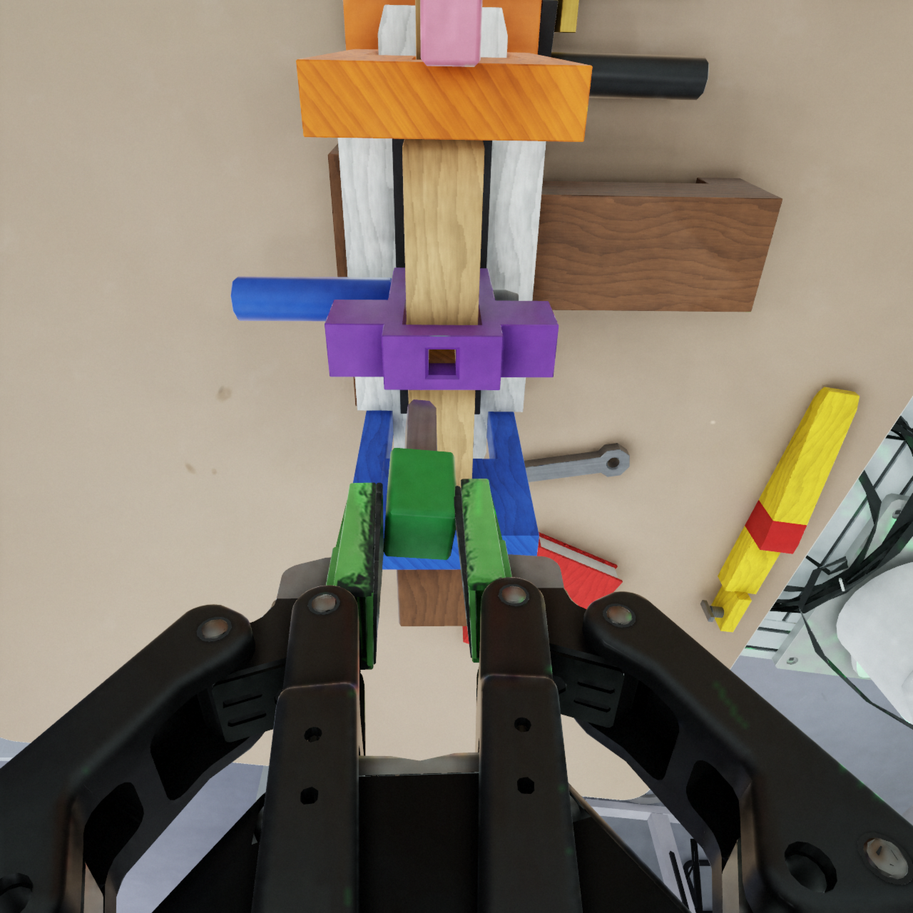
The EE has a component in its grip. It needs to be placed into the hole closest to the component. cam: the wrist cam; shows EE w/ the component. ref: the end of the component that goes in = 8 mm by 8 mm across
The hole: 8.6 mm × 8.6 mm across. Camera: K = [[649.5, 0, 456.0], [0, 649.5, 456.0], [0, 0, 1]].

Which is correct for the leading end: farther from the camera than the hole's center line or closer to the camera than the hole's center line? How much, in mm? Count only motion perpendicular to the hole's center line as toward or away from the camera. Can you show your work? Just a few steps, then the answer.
Leading end at [420, 406], hole at [442, 363]
Gap along the axis ≈ 14.3 mm
Pushed straight in, it lands at [421, 384]
Its miss has a component of 21.2 px farther from the camera
Scale that way ≈ 2.97 px/mm
Offset = 21.2 / 2.97 = 7.1 mm
So: farther, 7.1 mm
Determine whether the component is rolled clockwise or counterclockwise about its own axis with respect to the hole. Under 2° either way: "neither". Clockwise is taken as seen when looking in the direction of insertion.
clockwise
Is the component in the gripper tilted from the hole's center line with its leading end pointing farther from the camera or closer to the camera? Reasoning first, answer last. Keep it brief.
Leading end at [420, 406]
50 mm back along its center line: [419, 532]
If it were straight, that would be at [416, 513]
The difference has a component of 19.8 px farther from the camera
At about 3.43 px/mm, that's 19.8 / 3.43 = 5.8 mm
Its back end leans asin(5.8 / 50) = 7° that way, so its leading end points closer to the camera
So: closer
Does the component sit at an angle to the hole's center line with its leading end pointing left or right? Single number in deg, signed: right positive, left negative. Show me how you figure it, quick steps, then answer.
Leading end at [420, 406]
50 mm back along its center line: [419, 532]
If it were straight, that would be at [416, 513]
The difference has a component of 3.6 px right
At about 4.4 px/mm, that's 3.6 / 4.4 = 0.8 mm
Its back end leans asin(0.8 / 50) = 1° that way, so its leading end points left
So: -1
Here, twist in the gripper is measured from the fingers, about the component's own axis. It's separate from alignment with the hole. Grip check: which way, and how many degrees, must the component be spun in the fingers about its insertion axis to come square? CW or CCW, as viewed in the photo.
CCW 6°
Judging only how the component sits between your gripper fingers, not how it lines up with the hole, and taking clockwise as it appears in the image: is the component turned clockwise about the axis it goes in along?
Yes
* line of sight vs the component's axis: 35°
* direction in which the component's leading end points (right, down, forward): [-0.04, -0.64, 0.77]
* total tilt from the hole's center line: 7°
